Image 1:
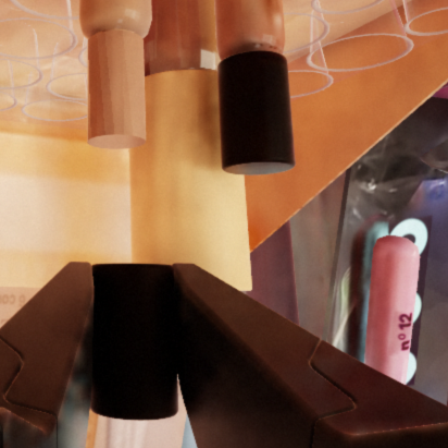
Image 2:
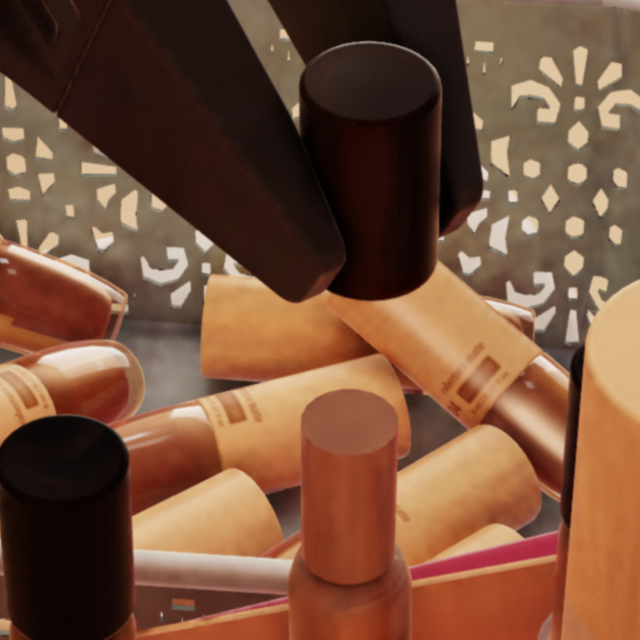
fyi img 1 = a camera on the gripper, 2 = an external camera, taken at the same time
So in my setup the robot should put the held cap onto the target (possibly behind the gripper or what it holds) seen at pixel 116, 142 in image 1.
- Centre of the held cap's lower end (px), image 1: [131, 264]
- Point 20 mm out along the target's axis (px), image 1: [117, 250]
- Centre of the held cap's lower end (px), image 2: [369, 259]
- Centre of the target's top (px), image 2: [349, 421]
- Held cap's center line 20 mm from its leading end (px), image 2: [373, 111]
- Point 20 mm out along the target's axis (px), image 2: [351, 285]
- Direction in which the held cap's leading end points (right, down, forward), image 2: [-0.01, 0.77, 0.64]
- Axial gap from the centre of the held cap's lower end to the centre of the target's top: 22 mm
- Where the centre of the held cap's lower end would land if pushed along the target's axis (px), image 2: [366, 412]
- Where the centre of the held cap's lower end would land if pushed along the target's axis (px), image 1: [129, 142]
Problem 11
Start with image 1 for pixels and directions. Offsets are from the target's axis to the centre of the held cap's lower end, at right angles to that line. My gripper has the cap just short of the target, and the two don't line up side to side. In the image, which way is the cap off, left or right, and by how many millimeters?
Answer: Right, 2 mm
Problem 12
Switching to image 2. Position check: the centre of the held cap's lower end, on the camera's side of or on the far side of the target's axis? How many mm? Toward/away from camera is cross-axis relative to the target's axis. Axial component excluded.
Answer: Far side, 2 mm
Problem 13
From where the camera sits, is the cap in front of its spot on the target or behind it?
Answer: behind
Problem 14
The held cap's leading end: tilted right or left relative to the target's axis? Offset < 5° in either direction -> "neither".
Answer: neither
